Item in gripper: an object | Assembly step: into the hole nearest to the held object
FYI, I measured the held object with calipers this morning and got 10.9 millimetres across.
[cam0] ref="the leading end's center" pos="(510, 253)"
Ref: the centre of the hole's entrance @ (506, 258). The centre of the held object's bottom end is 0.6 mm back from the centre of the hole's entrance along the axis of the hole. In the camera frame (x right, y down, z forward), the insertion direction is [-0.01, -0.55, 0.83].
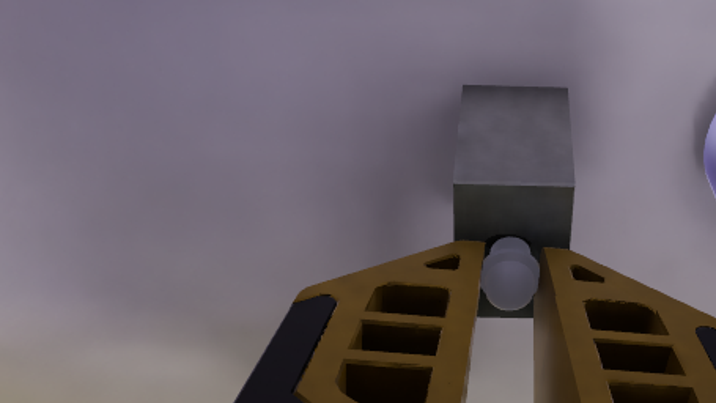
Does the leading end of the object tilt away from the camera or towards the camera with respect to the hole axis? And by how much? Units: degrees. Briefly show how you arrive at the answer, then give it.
Leading end at (510, 253)
10 mm back along its center line: (509, 288)
If it were straight, that would be at (509, 293)
The difference has a component of 4.9 px towards the camera
At about 4.2 px/mm, that's 4.9 / 4.2 = 1.2 mm
Its back end leans asin(1.2 / 10) = 7° that way, so its leading end points away from the camera
Answer: 7° away
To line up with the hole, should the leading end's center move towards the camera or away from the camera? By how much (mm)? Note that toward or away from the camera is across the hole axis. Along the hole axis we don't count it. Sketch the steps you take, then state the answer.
Leading end at (510, 253), hole at (506, 258)
Gap along the axis ≈ 0.6 mm
Pushed straight in, it lands at (510, 251)
Its miss has a component of 6.9 px towards the camera
Scale that way ≈ 4.08 px/mm
Offset = 6.9 / 4.08 = 1.7 mm
Answer: 1.7 mm away
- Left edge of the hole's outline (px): (474, 258)
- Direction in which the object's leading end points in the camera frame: [-0.01, -0.45, 0.89]
